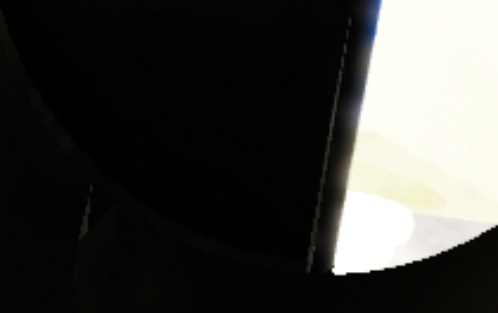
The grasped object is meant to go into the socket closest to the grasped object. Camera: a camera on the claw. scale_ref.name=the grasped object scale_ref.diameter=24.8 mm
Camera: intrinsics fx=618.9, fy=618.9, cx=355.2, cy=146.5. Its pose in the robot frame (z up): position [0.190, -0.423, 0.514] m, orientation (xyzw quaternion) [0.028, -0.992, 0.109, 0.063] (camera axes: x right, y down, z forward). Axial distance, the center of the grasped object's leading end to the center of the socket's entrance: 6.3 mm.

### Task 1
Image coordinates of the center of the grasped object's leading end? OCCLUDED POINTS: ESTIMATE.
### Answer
(352, 207)

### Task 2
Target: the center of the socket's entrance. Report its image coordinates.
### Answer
(379, 183)

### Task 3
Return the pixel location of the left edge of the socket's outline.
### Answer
(314, 160)

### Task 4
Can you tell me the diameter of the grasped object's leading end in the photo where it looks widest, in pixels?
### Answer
126

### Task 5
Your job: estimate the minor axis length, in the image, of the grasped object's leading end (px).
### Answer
30

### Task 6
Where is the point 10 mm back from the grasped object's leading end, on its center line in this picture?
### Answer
(343, 257)

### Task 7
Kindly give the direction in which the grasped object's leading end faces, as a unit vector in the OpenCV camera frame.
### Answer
[0.15, -0.93, 0.33]

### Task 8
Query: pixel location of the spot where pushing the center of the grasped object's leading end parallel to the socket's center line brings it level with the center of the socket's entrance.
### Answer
(362, 177)

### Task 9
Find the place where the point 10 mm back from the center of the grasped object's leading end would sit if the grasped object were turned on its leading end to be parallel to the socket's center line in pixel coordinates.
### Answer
(335, 256)

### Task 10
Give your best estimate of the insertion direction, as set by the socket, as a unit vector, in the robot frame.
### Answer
[-0.29, -0.96, 0.00]

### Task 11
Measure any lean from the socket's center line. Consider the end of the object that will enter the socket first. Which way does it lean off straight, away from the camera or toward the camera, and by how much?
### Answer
Away from the camera, 5°

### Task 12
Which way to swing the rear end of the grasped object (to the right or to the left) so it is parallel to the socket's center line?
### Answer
left

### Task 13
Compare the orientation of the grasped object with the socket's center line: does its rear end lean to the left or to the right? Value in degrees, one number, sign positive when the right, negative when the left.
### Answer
10

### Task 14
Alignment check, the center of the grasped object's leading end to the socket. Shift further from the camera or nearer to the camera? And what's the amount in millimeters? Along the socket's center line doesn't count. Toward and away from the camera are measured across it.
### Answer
Unclear from this view: probably between 9.0 mm nearer and 1.0 mm further. I'd look again from closer, or from another side.

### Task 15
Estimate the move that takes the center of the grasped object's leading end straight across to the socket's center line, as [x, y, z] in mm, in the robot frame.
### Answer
[-3.4, 1.0, 0.7]
